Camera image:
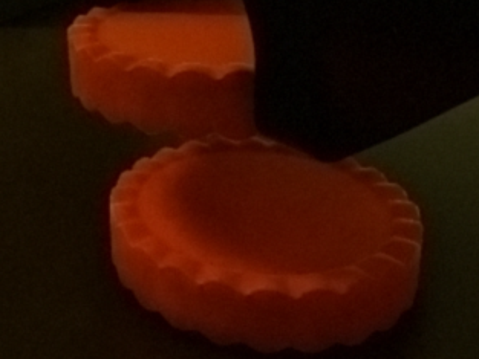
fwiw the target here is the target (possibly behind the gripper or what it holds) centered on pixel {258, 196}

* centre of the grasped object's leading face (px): [217, 79]
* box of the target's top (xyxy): [109, 135, 422, 289]
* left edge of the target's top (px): [111, 186]
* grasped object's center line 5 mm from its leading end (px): [217, 36]
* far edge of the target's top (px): [255, 135]
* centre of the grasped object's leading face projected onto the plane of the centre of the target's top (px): [216, 179]
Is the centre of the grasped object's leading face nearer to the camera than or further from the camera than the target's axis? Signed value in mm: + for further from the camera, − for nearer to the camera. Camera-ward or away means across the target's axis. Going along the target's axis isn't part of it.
3.4
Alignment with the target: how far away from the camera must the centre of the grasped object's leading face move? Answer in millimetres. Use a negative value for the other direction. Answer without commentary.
-3.4
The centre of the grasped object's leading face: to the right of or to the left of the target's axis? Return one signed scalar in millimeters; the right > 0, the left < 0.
-4.6
